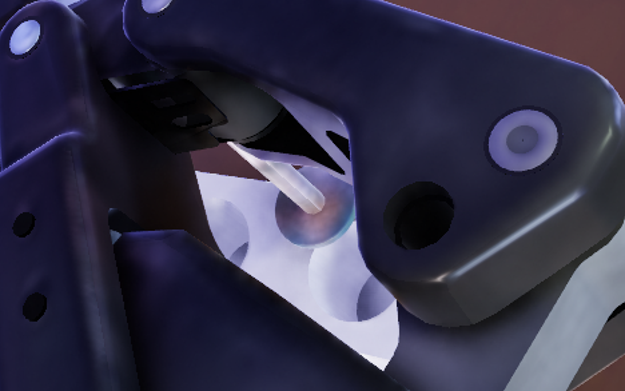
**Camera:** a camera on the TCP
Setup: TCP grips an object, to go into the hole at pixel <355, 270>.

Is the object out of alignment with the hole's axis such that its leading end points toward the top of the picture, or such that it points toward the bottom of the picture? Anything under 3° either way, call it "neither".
Down
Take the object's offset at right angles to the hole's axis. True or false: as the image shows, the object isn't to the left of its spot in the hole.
False
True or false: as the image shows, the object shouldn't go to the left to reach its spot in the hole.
True
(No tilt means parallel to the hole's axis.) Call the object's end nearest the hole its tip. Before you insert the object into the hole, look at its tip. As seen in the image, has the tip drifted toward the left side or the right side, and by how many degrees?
The right side, 3 degrees
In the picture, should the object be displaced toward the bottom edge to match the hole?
Yes
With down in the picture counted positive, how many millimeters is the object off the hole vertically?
-12 mm
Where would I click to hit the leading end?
(318, 206)
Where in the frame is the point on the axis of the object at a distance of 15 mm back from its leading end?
(285, 177)
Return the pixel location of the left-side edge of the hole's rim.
(308, 278)
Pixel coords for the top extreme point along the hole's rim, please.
(350, 221)
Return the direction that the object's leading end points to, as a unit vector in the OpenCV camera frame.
[0.54, 0.53, 0.66]
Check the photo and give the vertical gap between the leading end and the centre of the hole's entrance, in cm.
0.7
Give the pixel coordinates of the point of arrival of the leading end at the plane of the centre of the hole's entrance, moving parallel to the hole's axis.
(331, 217)
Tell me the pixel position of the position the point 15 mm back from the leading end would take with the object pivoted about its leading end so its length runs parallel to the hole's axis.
(289, 181)
